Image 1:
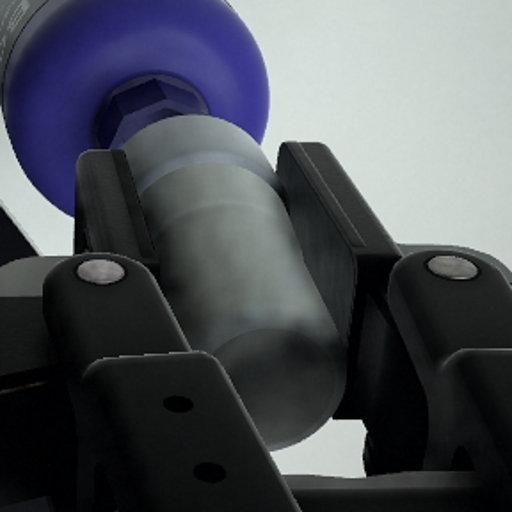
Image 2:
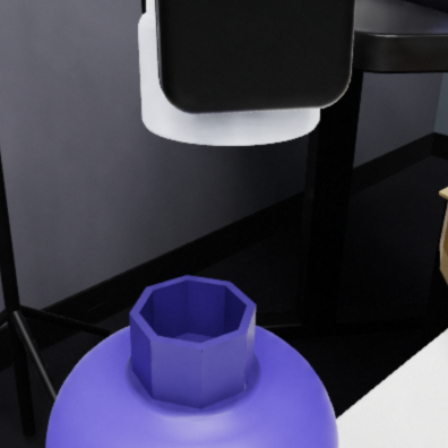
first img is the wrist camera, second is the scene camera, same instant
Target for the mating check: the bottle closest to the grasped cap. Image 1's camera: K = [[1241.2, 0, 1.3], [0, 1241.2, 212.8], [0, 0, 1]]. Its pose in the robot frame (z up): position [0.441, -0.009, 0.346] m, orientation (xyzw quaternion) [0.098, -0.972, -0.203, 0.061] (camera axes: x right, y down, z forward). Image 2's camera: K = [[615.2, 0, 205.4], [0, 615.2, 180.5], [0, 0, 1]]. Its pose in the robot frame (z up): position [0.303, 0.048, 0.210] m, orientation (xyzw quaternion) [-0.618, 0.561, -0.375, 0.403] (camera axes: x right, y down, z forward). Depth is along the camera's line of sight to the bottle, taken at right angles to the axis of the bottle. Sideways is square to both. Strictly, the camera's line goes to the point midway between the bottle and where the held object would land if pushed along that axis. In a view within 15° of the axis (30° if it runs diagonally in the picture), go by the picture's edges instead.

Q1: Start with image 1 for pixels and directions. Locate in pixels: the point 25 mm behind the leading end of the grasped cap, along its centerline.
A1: (218, 274)
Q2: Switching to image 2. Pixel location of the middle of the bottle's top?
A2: (194, 308)
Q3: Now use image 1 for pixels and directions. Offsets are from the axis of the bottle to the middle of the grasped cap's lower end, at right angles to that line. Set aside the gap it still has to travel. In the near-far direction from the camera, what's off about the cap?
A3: It's too near the camera.
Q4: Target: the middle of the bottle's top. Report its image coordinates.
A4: (163, 154)
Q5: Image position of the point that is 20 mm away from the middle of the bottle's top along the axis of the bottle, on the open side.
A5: (189, 201)
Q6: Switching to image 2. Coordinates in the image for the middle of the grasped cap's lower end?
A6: (230, 120)
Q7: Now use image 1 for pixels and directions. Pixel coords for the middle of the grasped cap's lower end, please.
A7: (185, 194)
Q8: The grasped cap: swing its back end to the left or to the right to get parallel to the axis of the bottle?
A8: right
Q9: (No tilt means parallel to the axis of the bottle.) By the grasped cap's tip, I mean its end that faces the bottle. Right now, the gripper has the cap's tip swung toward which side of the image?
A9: Right
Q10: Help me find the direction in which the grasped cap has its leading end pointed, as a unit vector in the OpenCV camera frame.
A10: [-0.03, -0.42, 0.91]
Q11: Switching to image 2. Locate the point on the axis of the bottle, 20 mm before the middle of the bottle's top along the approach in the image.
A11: (194, 192)
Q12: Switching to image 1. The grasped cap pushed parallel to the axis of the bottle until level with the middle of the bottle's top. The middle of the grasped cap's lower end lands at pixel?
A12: (147, 124)
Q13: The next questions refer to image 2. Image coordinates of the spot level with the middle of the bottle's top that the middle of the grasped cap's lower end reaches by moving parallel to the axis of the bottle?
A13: (225, 295)
